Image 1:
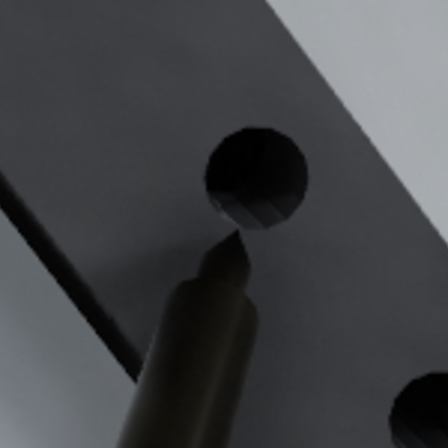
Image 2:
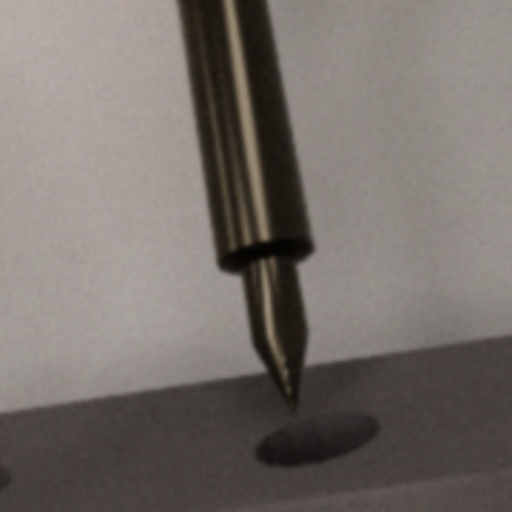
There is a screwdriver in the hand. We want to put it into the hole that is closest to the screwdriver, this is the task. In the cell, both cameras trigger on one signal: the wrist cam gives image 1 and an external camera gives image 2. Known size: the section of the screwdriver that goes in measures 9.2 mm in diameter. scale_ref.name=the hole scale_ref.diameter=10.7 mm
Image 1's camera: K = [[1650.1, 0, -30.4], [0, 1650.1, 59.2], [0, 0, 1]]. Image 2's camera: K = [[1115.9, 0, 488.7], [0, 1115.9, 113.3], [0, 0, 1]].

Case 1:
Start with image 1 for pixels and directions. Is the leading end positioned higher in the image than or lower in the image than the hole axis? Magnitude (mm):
Lower, 5 mm
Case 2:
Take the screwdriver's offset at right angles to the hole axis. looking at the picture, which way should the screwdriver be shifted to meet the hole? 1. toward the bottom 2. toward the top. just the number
2
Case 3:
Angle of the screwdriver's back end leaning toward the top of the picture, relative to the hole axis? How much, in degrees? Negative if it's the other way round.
-23
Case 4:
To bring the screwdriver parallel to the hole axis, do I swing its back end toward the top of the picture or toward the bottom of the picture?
Up
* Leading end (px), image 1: (237, 228)
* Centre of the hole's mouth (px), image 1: (256, 178)
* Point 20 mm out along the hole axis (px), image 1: (300, 214)
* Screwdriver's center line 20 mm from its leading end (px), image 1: (201, 349)
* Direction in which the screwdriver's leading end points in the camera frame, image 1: [0.30, -0.47, 0.83]
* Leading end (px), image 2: (294, 416)
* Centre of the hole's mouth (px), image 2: (318, 438)
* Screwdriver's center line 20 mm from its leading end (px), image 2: (258, 208)
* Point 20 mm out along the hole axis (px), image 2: (274, 205)
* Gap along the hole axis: 0 mm
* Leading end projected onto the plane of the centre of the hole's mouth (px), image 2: (295, 422)
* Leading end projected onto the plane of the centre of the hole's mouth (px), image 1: (237, 227)
